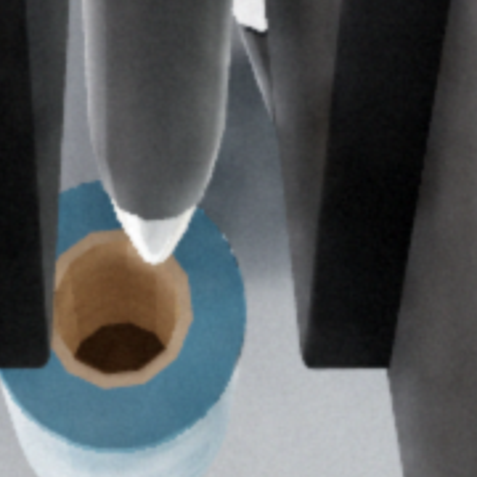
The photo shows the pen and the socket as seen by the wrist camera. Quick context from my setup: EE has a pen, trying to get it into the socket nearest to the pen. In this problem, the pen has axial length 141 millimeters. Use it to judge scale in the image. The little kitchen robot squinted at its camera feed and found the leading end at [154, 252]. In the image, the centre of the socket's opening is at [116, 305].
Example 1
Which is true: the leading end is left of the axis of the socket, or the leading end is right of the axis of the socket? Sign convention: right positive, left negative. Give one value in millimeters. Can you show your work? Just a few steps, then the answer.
Leading end at [154, 252], socket at [116, 305]
Gap along the axis ≈ 15.8 mm
Pushed straight in, it lands at [154, 305]
Its miss has a component of 37.5 px right
Scale that way ≈ 10.2 px/mm
Offset = 37.5 / 10.2 = 3.7 mm
So: 3.7

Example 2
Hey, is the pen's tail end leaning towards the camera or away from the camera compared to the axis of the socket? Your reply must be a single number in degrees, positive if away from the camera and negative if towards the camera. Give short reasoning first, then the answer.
If it were straight, the pen would be seen about 17° from end-on
It's seen about 27° from end-on
Its tail end leans 27 - 17 = 10° away from the camera, so its leading end points towards the camera
So: 10
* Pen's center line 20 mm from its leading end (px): [156, 129]
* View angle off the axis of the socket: 16°
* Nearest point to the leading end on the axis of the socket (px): [113, 253]
